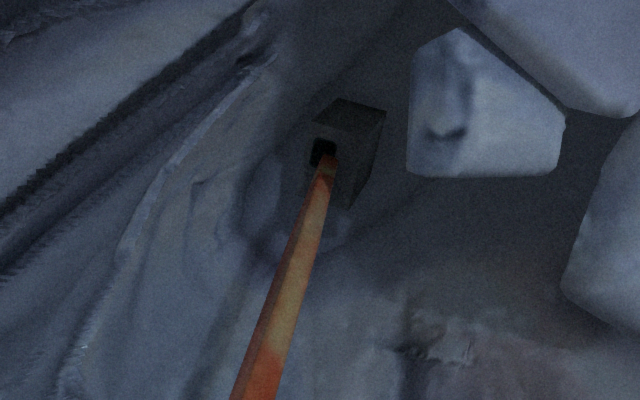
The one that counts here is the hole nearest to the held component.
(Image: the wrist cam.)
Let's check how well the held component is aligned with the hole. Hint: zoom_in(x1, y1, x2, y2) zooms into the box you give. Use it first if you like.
zoom_in(290, 110, 390, 210)
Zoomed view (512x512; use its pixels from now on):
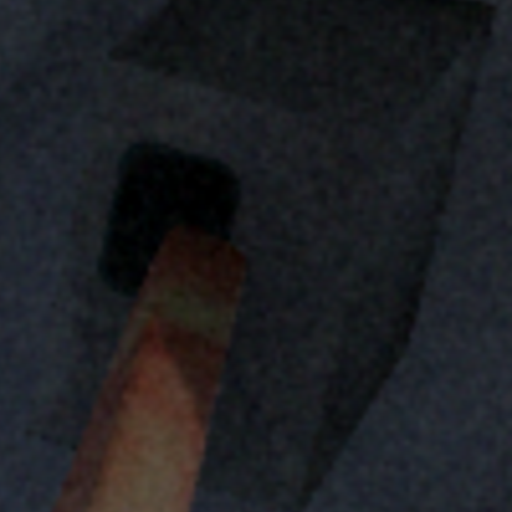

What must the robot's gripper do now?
Swing the held component's rear end 7.6 deg to the left and 3.7 deg toward the top of the picture, pivoting on its leading end. Turn it 16.8 deg anticlockwise, as seen from its rear end. Shift the held component 3.5 mm to the left and 1.4 mm toward the top of the picture. Then slide it straight in.
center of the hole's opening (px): x=168, y=228
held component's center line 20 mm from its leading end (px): x=169, y=353
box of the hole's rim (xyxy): [101, 144, 237, 311]
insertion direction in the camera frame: [0.26, -0.33, 0.91]
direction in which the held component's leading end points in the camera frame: [0.13, -0.40, 0.91]
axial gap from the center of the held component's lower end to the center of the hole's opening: 3.4 mm
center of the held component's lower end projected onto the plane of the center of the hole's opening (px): x=211, y=247
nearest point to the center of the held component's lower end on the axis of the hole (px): x=158, y=239
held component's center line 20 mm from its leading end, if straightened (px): x=134, y=335
